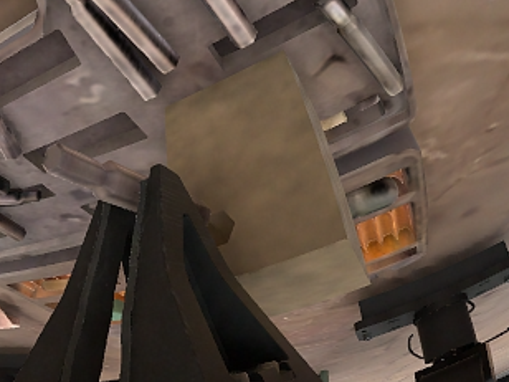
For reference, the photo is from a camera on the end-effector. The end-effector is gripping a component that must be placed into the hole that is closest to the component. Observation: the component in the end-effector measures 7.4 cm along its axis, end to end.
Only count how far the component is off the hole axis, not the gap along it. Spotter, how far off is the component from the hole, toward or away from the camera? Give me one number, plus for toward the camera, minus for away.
-7.3 mm

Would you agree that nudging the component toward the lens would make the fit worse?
No

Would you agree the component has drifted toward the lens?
No

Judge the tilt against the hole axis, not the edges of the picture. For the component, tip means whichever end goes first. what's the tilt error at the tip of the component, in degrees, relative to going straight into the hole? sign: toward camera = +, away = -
-11°

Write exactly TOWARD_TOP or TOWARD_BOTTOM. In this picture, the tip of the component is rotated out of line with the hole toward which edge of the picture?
TOWARD_TOP
